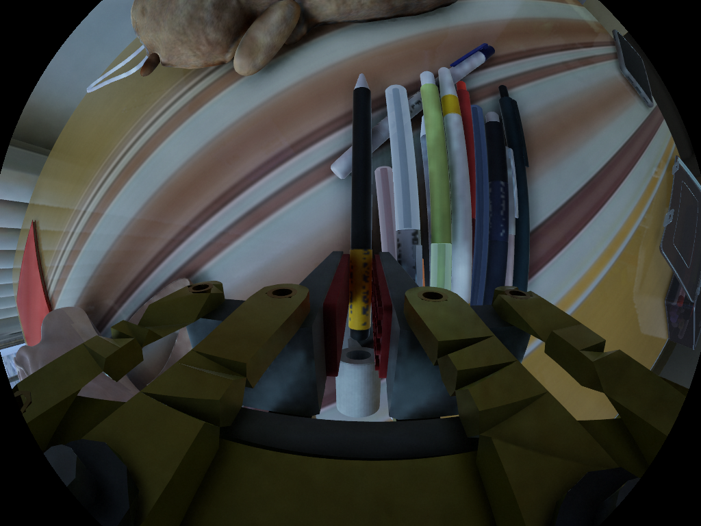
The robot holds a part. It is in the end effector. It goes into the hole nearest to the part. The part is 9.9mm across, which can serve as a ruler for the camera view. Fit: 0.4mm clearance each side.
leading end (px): (359, 338)
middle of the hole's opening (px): (358, 354)
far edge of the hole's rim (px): (358, 350)
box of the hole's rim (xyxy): [345, 350, 371, 359]
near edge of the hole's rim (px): (358, 359)
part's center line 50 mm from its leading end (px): (361, 227)
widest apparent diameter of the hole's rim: 25 px
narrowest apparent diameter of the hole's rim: 10 px
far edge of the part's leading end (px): (359, 335)
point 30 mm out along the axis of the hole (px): (358, 286)
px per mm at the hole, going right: 2.3
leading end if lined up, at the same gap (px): (358, 344)
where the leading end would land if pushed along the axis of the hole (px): (359, 347)
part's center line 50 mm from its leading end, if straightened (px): (359, 227)
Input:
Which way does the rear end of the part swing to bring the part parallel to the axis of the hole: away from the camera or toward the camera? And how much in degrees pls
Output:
away, 1°
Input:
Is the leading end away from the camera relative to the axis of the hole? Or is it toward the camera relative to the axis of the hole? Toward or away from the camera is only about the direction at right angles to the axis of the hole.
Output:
away
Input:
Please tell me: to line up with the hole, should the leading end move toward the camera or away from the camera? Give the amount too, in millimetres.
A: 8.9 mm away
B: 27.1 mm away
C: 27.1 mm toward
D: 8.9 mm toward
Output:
D
